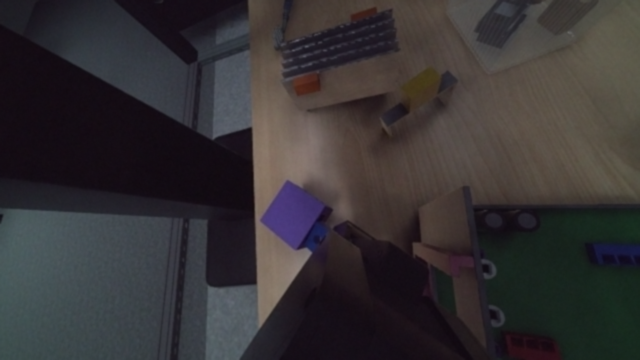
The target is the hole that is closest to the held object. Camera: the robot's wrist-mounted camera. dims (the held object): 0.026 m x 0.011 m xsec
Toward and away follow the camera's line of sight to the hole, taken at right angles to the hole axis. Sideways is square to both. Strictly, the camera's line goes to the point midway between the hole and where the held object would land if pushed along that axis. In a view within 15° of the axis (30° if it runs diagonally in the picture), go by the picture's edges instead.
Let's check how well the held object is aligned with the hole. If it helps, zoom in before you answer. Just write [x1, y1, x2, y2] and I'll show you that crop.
[260, 180, 360, 280]
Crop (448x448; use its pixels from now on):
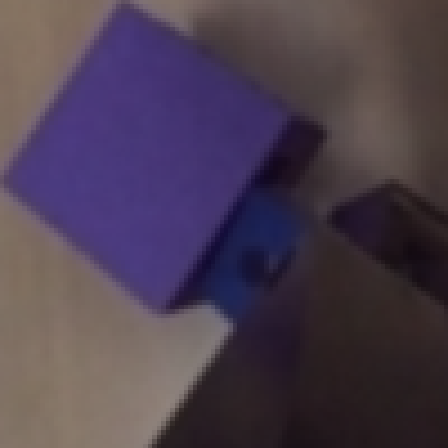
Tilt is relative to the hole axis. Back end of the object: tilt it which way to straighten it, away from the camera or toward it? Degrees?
Away from the camera, 14°
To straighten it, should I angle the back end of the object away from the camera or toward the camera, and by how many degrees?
Away from the camera, 14 degrees
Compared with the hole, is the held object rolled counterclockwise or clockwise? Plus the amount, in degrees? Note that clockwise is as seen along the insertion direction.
14° counterclockwise
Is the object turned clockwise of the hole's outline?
No.
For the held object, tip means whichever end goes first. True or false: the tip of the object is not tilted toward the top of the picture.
False
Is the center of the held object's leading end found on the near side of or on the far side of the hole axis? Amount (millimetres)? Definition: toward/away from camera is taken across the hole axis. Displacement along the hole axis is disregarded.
Can't tell exactly from this view: probably between 12.0 mm to the near side and 5.0 mm to the far side. A closer look or another angle would help.
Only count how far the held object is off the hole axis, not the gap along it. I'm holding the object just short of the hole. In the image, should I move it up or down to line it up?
up
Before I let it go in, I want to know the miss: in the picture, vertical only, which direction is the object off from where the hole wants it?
Down
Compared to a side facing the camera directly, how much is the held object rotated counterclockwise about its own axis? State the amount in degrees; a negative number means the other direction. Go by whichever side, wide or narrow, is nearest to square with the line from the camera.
26
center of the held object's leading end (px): [240, 237]
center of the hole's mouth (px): [243, 217]
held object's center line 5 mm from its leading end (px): [257, 252]
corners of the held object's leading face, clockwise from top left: [252, 185], [282, 184], [230, 286], [197, 292]
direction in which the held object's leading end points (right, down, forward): [-0.69, -0.44, 0.57]
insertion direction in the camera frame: [-0.79, -0.50, 0.35]
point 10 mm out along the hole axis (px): [281, 246]
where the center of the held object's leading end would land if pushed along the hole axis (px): [233, 232]
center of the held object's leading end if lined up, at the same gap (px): [251, 223]
